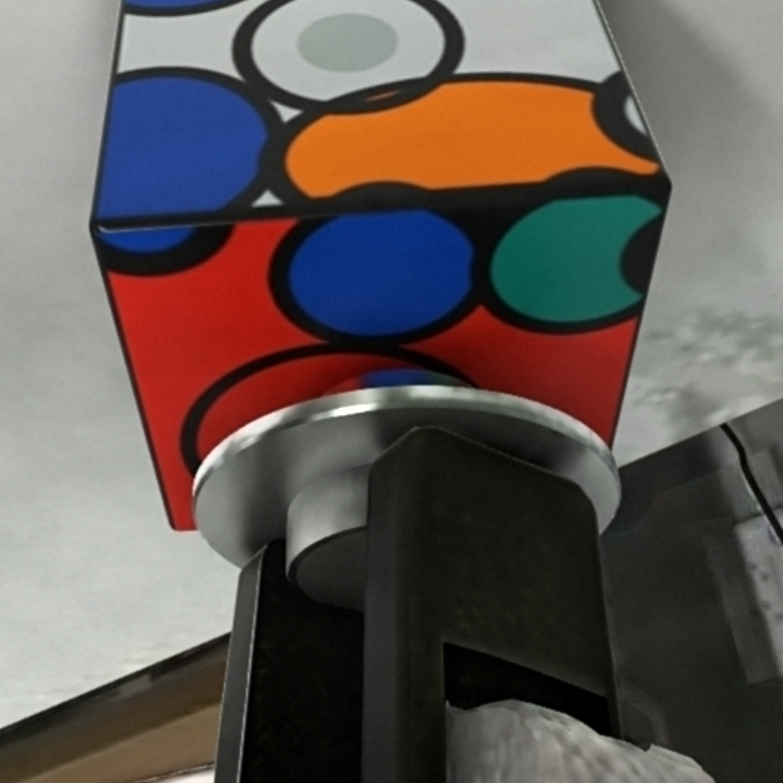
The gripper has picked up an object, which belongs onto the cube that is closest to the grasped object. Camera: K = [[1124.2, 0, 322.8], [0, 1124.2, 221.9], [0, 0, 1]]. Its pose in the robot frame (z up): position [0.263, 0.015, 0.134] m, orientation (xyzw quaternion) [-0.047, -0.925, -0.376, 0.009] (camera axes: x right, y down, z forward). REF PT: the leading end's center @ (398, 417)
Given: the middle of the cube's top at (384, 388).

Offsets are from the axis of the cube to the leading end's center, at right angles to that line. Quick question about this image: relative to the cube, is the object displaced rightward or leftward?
It's displaced rightward.

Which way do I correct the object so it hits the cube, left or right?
left

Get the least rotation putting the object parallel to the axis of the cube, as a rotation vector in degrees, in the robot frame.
[5, -3, 0]

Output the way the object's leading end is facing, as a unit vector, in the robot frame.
[-0.05, -0.09, -0.99]

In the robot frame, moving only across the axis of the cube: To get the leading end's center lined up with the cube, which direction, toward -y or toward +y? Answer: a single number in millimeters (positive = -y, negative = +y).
1

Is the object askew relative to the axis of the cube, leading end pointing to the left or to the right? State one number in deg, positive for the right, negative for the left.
3

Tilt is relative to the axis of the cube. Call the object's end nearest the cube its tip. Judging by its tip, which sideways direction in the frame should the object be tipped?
Left

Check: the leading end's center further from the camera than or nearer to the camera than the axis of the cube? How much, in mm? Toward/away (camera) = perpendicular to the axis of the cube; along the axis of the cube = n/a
further, 1 mm

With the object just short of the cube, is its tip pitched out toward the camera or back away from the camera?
Out toward the camera

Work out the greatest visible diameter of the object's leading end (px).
179 px

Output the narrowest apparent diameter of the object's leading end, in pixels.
93 px

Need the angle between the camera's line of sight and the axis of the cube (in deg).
53 degrees

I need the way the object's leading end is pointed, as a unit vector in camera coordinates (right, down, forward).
[-0.01, -0.76, 0.65]

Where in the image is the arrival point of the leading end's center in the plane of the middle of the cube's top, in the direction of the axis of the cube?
(395, 392)
